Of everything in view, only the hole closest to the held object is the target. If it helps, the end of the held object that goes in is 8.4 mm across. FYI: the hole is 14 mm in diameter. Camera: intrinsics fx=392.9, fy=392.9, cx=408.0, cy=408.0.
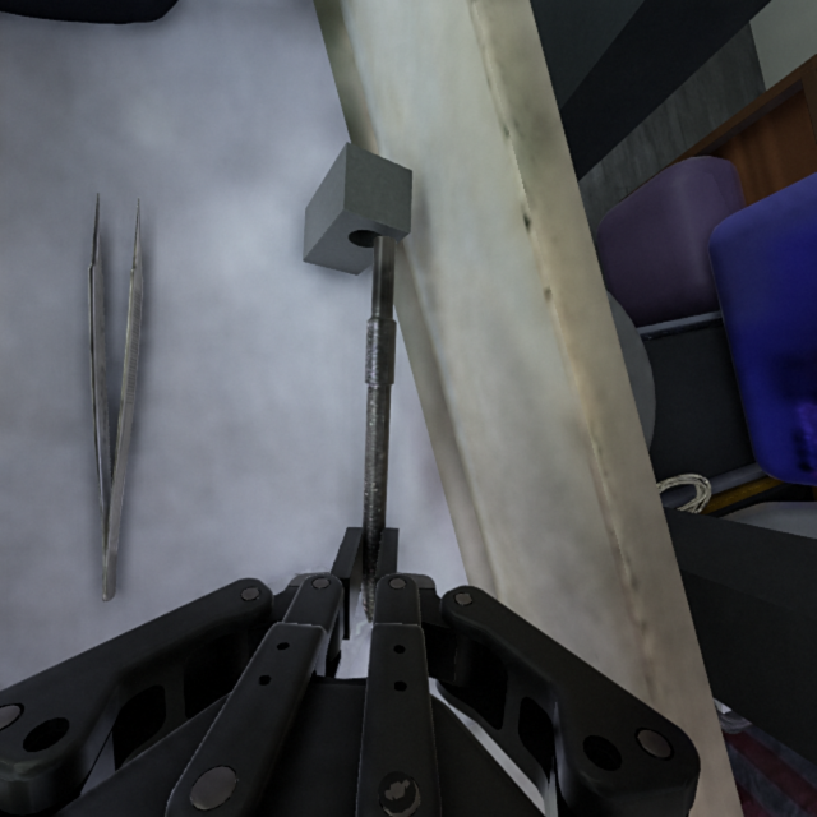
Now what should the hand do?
Tilt the held object's tail end 8.4° toward the viewer, pivoting on its leading end. Move the held object 7.1 mm to the left and 6.3 mm away from the viewer. Then slide it straight in.

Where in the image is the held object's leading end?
(385, 239)

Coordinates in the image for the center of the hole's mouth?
(366, 239)

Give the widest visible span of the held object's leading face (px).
22 px

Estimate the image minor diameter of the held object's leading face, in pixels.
8 px

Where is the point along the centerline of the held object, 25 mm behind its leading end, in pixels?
(382, 307)

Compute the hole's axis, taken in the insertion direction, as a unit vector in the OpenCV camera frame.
[0.03, -1.00, 0.07]

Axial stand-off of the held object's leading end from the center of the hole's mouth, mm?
2.9 mm

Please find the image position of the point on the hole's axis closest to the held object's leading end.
(365, 246)

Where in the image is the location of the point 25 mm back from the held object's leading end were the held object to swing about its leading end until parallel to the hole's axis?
(382, 305)

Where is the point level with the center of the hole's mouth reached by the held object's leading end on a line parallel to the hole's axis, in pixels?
(385, 232)
